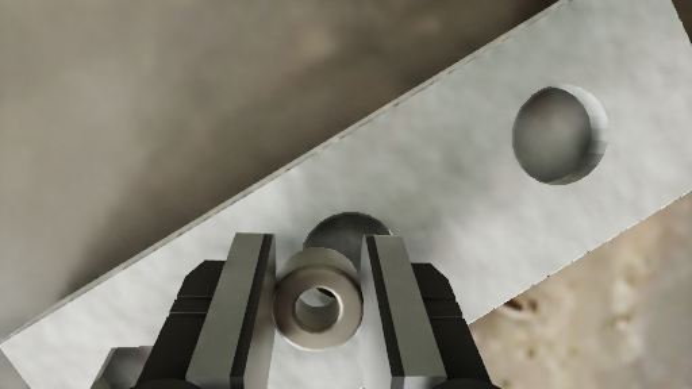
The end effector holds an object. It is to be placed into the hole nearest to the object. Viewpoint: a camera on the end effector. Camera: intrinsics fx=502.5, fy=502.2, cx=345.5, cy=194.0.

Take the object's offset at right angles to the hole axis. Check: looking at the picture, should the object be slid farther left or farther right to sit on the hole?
Farther right
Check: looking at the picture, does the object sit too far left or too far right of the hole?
Too far left
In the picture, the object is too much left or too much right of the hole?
Too much left
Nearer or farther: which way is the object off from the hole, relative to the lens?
Farther
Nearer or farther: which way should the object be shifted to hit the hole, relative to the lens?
Nearer
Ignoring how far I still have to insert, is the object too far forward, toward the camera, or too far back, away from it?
It's too far back.
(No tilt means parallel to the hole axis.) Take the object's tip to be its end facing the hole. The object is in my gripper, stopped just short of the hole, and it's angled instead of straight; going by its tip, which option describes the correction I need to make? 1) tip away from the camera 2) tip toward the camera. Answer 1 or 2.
1
